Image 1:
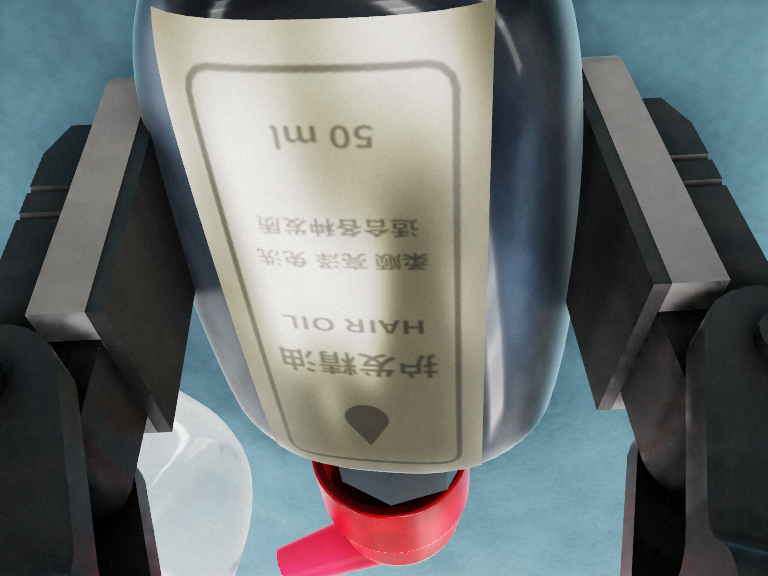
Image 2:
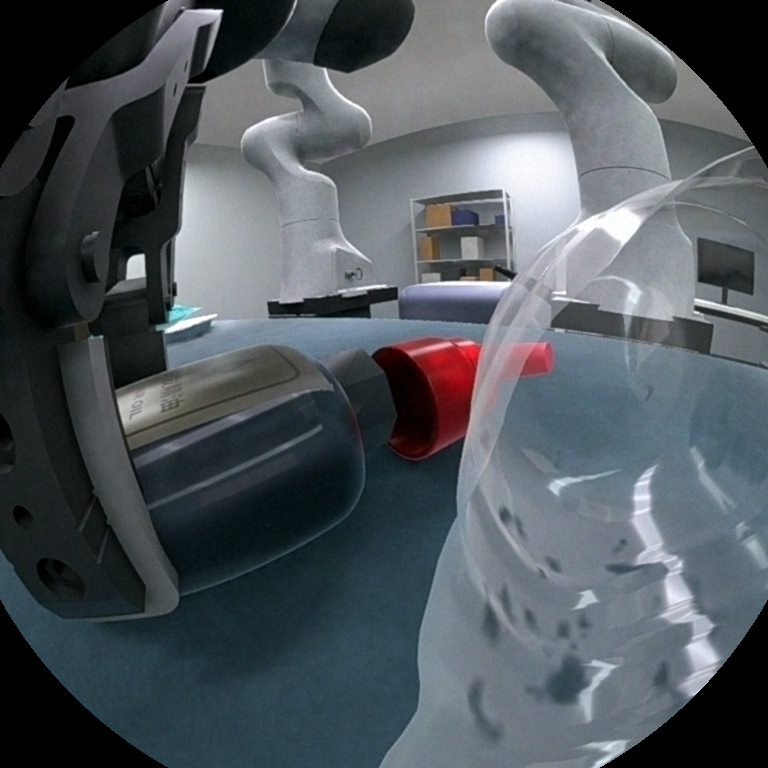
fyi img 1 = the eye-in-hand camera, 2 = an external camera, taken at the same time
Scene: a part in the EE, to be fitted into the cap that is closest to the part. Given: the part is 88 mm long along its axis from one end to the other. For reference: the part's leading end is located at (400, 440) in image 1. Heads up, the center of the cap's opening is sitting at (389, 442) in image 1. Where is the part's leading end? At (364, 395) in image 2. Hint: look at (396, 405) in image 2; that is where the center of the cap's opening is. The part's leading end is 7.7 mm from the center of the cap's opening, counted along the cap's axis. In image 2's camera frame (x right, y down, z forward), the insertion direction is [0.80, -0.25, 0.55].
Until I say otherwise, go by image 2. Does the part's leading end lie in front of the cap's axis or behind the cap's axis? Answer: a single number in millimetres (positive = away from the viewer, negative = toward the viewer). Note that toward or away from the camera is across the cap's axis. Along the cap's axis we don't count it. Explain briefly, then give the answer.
Image 2: leading end at (364, 395), cap at (396, 405)
Image 1: leading end at (400, 440), cap at (389, 442)
Let g be the gap along the axis, d the offset away from image 2's camera, and s the offset downward in image 2
s ≈ -5.1 mm
In image 2 it looks 6.6 mm out along the axis: 0.83 g + 0.56 d + 0.02 s = 6.6
In image 1 it looks 2.0 mm across the axis (right is positive): 0.95 d - 0.3 s = 2.0
Solving: g = 7.7 mm, d = 0.5 mm
Answer: 0.5
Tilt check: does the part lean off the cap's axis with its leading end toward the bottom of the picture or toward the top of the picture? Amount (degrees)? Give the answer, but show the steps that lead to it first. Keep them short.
Leading end at (364, 395)
50 mm back along its center line: (168, 469)
If it were straight, that would be at (163, 459)
The difference has a component of 11.0 px toward the bottom of the picture
At about 4.86 px/mm, that's 11.0 / 4.86 = 2.3 mm
Its rear end leans asin(2.3 / 50) = 3° that way, so its leading end points toward the top of the picture
Answer: up, 3 degrees
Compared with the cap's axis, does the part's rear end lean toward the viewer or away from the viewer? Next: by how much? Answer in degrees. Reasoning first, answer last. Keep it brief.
Leading end at (364, 395)
50 mm back along its center line: (168, 469)
If it were straight, that would be at (163, 459)
The difference has a component of 1.2 px away from the viewer
At about 0.83 px/mm, that's 1.2 / 0.83 = 1.4 mm
Its rear end leans asin(1.4 / 50) = 2° that way, so its leading end points toward the viewer
Answer: away, 2 degrees
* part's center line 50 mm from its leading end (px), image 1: (376, 229)
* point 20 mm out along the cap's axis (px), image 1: (380, 383)
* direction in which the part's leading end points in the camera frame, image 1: [0.08, 0.72, 0.69]
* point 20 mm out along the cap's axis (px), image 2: (329, 429)
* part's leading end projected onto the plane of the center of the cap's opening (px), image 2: (388, 387)
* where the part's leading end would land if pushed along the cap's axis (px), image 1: (403, 461)
